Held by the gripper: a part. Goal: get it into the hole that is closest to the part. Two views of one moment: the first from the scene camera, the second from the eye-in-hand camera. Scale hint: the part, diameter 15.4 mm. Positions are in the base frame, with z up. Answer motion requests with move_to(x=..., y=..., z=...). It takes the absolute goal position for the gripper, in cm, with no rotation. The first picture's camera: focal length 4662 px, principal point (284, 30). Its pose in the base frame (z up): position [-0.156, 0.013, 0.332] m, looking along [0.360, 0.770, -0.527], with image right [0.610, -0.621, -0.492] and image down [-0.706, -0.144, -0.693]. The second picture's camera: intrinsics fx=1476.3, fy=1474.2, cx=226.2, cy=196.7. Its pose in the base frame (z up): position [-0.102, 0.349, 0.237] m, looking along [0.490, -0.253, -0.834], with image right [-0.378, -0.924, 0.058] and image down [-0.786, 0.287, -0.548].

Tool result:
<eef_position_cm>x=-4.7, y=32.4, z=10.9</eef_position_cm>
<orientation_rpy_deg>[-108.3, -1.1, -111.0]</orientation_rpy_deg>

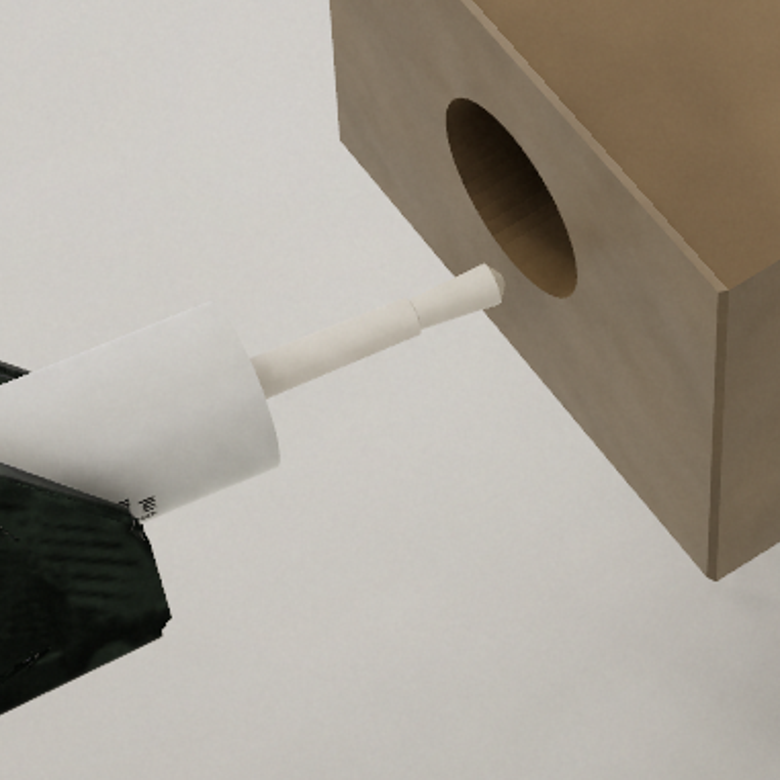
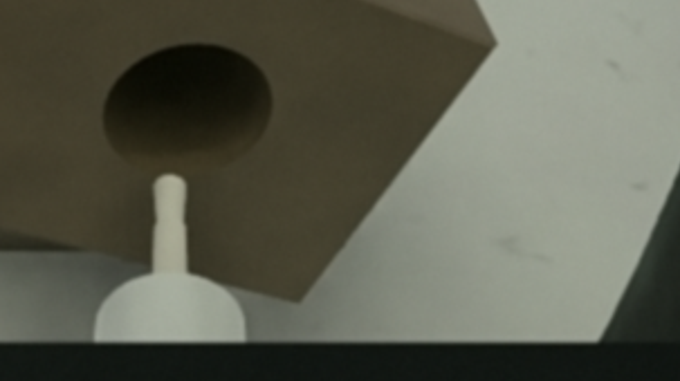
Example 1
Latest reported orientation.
[-108.3, -1.1, -111.0]
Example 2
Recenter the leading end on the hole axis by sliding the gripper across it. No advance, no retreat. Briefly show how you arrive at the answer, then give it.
Now at x=-4.7, y=32.4, z=10.9
Move by x=0.1, y=-0.3, z=0.8
x: -4.7 + 0.1 = -4.6
y: 32.4 - 0.3 = 32.1
z: 10.9 + 0.8 = 11.7
So: move_to(x=-4.6, y=32.1, z=11.7)
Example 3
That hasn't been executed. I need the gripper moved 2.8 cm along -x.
move_to(x=-7.5, y=32.4, z=10.9)
